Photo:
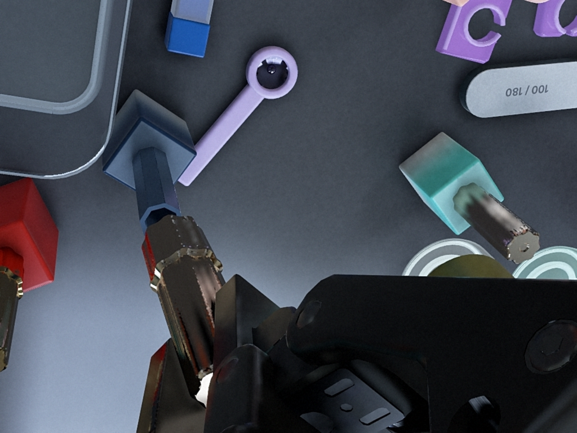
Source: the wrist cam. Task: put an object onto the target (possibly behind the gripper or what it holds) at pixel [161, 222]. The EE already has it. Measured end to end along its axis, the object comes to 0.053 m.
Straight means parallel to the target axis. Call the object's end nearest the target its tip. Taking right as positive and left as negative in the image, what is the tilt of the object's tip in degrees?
-5.9°

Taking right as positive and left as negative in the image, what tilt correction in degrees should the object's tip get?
5.9°

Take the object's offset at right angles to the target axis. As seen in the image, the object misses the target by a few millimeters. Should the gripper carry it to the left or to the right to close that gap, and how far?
To the left, 2.1 mm

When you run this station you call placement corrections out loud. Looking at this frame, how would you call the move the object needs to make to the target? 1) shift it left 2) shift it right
1

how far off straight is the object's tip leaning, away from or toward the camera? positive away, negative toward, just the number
-9.5°

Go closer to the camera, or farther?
Farther.
